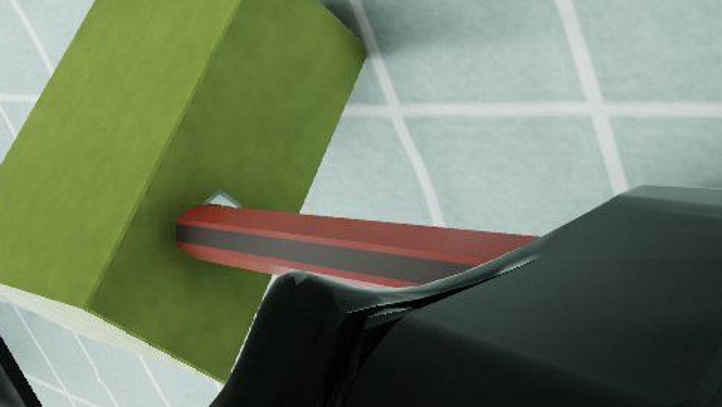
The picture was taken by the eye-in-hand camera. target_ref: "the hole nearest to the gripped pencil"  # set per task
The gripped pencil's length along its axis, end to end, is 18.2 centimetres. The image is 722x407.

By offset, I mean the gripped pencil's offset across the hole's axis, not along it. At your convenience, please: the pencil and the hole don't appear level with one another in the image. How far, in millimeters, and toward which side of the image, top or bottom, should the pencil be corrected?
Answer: Toward the top, 1.8 mm
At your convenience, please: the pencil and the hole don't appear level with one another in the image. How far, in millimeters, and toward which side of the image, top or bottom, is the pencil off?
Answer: Toward the bottom, 1.8 mm
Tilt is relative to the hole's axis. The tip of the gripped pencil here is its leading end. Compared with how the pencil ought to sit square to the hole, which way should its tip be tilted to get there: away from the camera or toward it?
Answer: Toward it
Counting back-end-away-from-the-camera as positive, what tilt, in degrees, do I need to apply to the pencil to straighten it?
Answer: 12 degrees
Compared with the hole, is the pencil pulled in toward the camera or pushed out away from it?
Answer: Pulled in
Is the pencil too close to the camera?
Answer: Yes.
